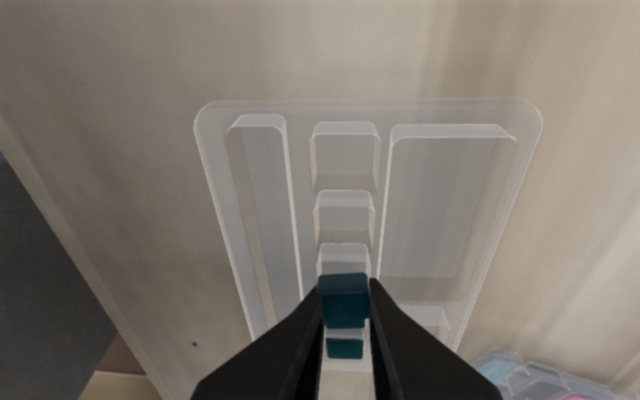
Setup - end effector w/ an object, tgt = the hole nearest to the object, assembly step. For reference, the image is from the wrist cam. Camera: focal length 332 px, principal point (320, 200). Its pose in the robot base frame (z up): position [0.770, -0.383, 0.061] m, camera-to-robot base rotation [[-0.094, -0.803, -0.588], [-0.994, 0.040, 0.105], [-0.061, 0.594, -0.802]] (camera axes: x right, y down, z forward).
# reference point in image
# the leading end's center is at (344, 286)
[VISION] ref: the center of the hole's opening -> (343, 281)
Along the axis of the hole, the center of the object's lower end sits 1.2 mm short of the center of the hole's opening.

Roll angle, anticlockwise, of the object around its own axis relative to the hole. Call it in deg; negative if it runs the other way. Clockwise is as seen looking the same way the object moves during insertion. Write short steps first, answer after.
Across its leading end, its midline runs from (320, 287) to (368, 285)
Matched to the hole, that would run from (320, 285) to (368, 287)
So it's rolled about 7° anticlockwise
Answer: +7
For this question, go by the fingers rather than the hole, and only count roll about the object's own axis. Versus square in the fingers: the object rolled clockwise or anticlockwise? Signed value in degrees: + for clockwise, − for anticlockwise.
-5
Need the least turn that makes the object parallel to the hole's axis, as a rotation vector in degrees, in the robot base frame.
[0, 2, 0]
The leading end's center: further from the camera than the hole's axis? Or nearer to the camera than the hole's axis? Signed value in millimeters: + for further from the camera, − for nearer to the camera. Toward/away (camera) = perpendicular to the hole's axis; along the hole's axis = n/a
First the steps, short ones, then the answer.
Leading end at (344, 286), hole at (343, 281)
Gap along the axis ≈ 1.2 mm
Pushed straight in, it lands at (344, 284)
Its miss has a component of 3.1 px further from the camera
Scale that way ≈ 1.56 px/mm
Offset = 3.1 / 1.56 = 2.0 mm
Answer: +2.0
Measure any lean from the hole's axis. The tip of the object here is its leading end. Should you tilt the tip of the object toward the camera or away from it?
away
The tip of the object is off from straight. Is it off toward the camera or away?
toward
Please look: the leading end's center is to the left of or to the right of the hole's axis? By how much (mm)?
0.5 mm right
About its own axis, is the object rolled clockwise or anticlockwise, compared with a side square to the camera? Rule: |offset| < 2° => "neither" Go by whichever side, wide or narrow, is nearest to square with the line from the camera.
Anticlockwise
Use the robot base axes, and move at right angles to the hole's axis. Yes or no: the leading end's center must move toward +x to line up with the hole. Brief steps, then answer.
Move to the right ≈ -0.5 mm, along [-0.05, -1.00, 0.00]
Move further from the camera ≈ -2.0 mm, along [-1.00, 0.05, 0.00]
x: -0.5 × -0.05 + -2.0 × -1.0 = 2.0 mm
Answer: Yes
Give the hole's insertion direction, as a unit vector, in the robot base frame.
[0.00, 0.00, -1.00]
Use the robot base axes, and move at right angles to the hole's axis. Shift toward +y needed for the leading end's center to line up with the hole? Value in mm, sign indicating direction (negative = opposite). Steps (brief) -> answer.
Move to the right ≈ -0.5 mm, along [-0.05, -1.00, 0.00]
Move further from the camera ≈ -2.0 mm, along [-1.00, 0.05, 0.00]
y: -0.5 × -1.0 + -2.0 × 0.05 = 0.4 mm
Answer: +0.4
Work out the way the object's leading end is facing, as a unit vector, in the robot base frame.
[0.04, 0.00, -1.00]
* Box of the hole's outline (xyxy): [315, 261, 372, 299]
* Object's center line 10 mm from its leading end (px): (344, 307)
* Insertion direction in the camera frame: [0.06, -0.59, 0.80]
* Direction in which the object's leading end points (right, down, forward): [0.06, -0.63, 0.78]
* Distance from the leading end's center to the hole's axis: 2.1 mm
